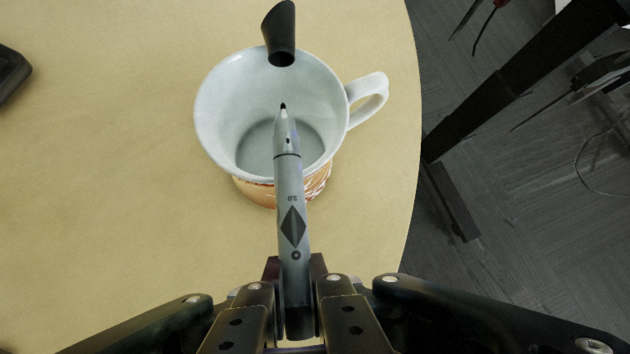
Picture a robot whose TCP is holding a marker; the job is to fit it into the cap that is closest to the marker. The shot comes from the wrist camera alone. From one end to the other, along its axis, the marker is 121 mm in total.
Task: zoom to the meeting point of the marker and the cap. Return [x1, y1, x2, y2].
[200, 20, 340, 160]
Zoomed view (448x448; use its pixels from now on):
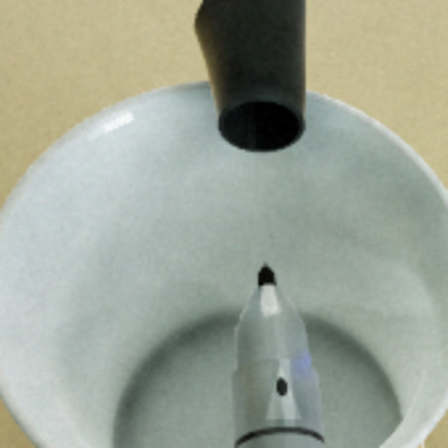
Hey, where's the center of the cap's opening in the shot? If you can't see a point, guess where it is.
(261, 126)
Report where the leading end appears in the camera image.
(265, 261)
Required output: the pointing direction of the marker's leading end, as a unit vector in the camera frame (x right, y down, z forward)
[-0.10, -0.94, 0.34]
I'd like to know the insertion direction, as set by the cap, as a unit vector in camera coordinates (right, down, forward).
[-0.05, -0.96, 0.26]
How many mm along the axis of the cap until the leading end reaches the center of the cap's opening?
26 mm
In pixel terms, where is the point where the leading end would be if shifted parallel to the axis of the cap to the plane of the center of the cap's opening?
(262, 135)
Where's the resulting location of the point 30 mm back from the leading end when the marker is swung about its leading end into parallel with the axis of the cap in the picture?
(268, 417)
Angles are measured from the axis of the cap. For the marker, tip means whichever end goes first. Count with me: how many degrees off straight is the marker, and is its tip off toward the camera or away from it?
5 degrees, away from the camera.
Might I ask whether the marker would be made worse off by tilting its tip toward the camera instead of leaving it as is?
No
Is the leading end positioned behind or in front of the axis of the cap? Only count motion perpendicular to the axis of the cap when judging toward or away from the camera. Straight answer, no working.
Behind
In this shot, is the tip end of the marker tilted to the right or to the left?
It's tilted to the left.
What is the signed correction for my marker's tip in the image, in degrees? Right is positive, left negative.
3°
